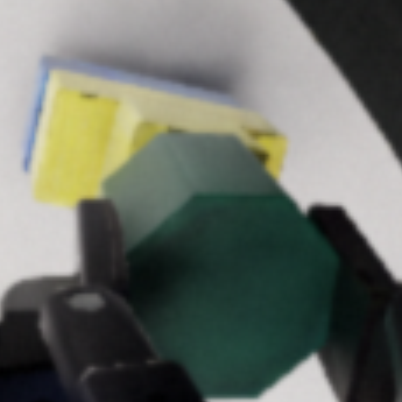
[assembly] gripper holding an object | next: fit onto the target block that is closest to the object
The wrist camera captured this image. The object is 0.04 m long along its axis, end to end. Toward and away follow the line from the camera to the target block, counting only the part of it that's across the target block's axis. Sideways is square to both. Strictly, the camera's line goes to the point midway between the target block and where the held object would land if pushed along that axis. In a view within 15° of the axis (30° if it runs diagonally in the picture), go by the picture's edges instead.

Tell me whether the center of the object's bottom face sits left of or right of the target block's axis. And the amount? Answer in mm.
left, 1.9 mm
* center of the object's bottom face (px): x=188, y=220
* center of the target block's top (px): x=187, y=201
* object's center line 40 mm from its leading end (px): x=228, y=302
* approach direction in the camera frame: [-0.04, -0.28, 0.96]
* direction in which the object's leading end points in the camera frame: [-0.01, -0.28, 0.96]
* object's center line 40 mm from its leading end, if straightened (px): x=233, y=301
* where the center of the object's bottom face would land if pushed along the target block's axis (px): x=178, y=203
